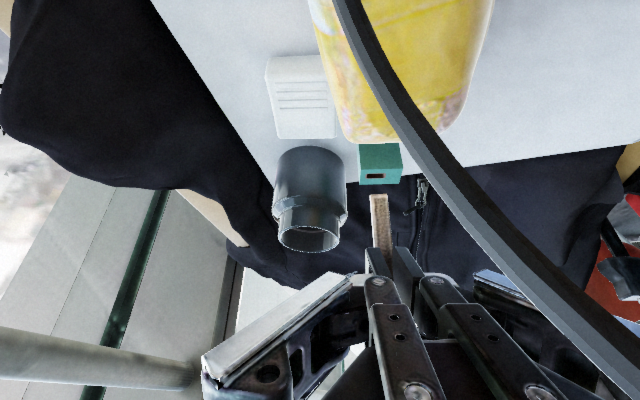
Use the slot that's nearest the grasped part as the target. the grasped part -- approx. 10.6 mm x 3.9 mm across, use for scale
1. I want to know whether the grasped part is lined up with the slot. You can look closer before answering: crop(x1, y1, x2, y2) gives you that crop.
crop(320, 140, 450, 270)
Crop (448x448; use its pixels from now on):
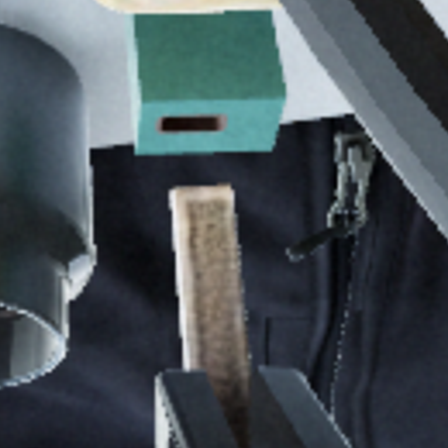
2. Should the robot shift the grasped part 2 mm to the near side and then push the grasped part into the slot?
No. That move goes the wrong way. Tilt the grasped part's back end 9.1° to the near side, pivoting on its leading end. Roll it 5.2° clockwise, as seen from its back end. Move the grasped part 2 mm to the far side. Then guide it straight in.
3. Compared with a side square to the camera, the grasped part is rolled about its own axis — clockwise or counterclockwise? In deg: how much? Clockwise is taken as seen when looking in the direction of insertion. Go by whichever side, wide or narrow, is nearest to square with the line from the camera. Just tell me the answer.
3.9° clockwise
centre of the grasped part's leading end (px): (200, 189)
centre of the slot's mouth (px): (191, 124)
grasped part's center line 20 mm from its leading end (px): (210, 296)
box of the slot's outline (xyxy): [159, 115, 224, 132]
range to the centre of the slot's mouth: 20.2 cm
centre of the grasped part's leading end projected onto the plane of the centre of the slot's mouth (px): (192, 117)
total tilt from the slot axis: 9.3°
